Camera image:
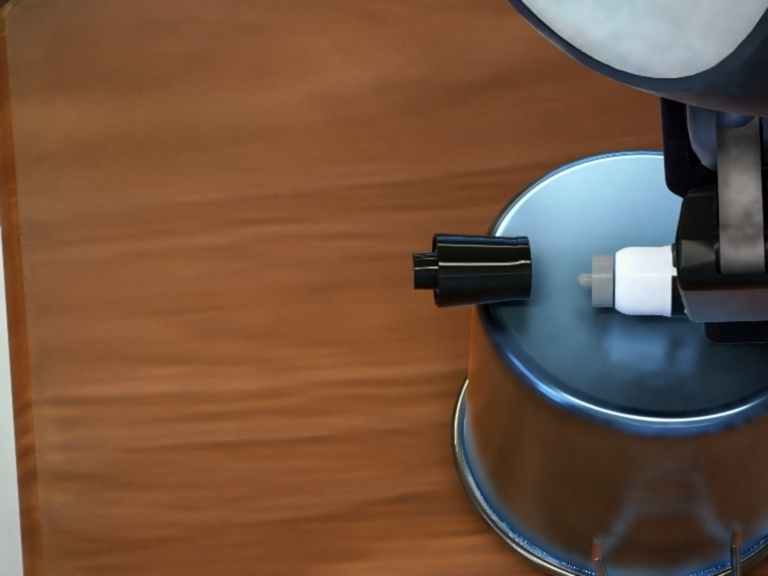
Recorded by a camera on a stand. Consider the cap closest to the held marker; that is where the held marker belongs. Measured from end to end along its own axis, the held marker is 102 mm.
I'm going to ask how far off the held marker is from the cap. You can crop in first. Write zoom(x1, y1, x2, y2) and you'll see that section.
zoom(480, 210, 730, 460)
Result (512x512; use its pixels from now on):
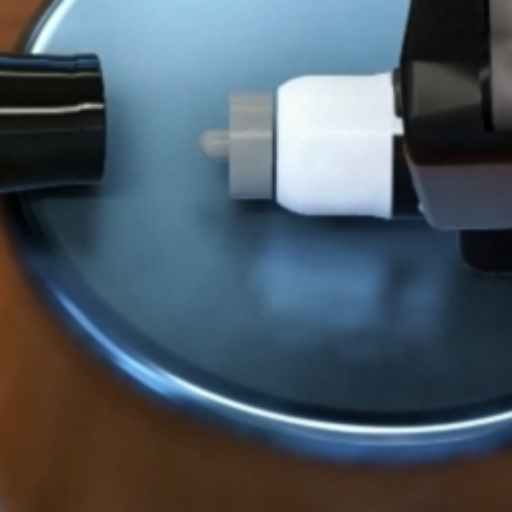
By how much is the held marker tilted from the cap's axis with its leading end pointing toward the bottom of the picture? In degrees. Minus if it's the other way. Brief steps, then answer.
Leading end at (198, 144)
20 mm back along its center line: (366, 145)
If it were straight, that would be at (364, 139)
The difference has a component of 6.5 px toward the bottom of the picture
At about 8.38 px/mm, that's 6.5 / 8.38 = 0.8 mm
Its tail end leans asin(0.8 / 20) = 2° that way, so its leading end points toward the top of the picture
So: -2
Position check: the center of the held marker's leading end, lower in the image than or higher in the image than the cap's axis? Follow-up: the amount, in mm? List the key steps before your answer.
Leading end at (198, 144), cap at (98, 118)
Gap along the axis ≈ 11.7 mm
Pushed straight in, it lands at (101, 148)
Its miss has a component of 30.1 px toward the bottom of the picture
Scale that way ≈ 8.38 px/mm
Offset = 30.1 / 8.38 = 3.6 mm
So: 3.6 mm lower
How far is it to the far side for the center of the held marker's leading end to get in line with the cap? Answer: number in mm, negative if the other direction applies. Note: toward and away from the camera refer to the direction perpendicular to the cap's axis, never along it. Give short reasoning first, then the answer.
Leading end at (198, 144), cap at (98, 118)
Gap along the axis ≈ 11.7 mm
Pushed straight in, it lands at (101, 148)
Its miss has a component of 1.3 px to the near side
Scale that way ≈ 0.98 px/mm
Offset = 1.3 / 0.98 = 1.3 mm
So: 1.3
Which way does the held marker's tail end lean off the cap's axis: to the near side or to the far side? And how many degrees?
9° to the near side
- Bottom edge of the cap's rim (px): (100, 177)
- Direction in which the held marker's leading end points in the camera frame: [-1.00, 0.00, 0.08]
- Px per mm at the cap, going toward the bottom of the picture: 8.4
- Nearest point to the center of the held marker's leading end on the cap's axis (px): (196, 114)
